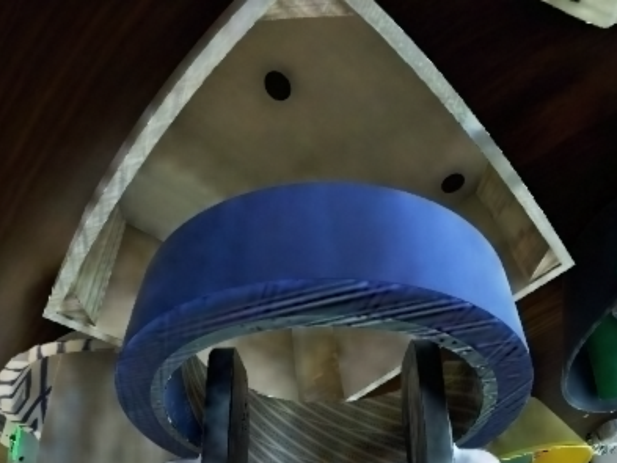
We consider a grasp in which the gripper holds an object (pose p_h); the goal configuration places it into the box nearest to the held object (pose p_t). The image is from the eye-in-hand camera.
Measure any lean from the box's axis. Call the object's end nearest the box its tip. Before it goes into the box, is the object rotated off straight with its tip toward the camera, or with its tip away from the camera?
It's rotated with its tip toward the camera.

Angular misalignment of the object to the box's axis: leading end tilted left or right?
right

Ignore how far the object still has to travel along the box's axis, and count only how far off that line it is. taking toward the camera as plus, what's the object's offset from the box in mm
+2.2 mm

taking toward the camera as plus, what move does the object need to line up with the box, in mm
-2.2 mm

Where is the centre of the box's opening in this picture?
(314, 276)

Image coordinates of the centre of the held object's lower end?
(324, 336)

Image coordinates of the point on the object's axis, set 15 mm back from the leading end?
(324, 385)

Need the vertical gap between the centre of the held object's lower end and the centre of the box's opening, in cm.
2.51

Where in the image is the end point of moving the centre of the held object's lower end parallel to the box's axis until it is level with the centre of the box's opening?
(314, 271)

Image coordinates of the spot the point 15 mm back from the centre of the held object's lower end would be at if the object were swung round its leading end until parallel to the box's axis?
(331, 384)
